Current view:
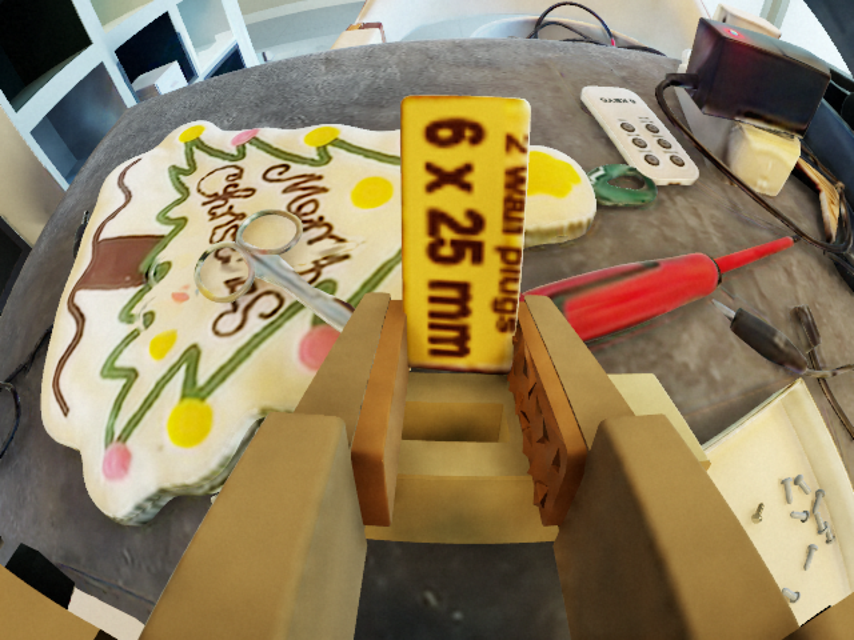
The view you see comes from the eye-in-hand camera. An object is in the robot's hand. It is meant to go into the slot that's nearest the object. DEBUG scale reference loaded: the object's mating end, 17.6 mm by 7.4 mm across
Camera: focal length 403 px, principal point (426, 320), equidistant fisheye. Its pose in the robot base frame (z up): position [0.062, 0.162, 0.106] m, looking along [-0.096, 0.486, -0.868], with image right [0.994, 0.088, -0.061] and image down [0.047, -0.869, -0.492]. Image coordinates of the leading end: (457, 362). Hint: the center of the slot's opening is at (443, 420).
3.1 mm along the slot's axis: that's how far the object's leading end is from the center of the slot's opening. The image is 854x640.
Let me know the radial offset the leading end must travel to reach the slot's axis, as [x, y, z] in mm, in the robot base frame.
[-1.4, -9.4, 6.4]
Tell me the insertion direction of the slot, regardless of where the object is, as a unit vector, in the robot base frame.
[0.00, -0.56, -0.83]
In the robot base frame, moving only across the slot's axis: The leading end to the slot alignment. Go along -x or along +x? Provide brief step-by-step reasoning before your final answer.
Move right ≈ -1.8 mm, along [1.00, 0.03, -0.02]
Move to the far side ≈ -11.3 mm, along [-0.03, 0.83, -0.56]
x: -1.8 × 1.0 + -11.3 × -0.03 = -1.5 mm
Final answer: -x
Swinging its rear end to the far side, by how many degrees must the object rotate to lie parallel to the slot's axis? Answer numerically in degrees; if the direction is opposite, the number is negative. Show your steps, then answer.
If it were straight, the object would be seen about 57° from end-on
It's seen about 59° from end-on
Its rear end leans 59 - 57 = 2° to the far side, so its leading end points to the near side
Final answer: -2
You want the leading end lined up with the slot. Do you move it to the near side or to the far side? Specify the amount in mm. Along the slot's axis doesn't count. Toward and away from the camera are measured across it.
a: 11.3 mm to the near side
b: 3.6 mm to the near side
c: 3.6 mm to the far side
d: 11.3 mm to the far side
a
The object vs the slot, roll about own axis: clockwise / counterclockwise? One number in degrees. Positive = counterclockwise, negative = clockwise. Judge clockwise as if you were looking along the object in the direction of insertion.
-5
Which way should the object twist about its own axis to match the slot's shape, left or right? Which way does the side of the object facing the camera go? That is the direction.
Right
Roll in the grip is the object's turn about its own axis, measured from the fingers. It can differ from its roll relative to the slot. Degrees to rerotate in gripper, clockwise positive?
-7°
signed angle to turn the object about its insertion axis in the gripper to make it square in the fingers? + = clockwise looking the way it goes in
-7°
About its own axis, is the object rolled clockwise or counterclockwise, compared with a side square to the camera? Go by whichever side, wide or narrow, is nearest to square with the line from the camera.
Clockwise
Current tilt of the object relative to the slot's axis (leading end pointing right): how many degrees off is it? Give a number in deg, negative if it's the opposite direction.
-1
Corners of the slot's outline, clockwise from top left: (383, 400), (504, 403), (510, 442), (374, 438)
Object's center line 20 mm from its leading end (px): (463, 244)
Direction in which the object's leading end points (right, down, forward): [-0.01, 0.90, 0.43]
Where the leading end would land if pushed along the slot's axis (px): (456, 377)
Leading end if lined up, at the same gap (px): (443, 404)
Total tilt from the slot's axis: 2°
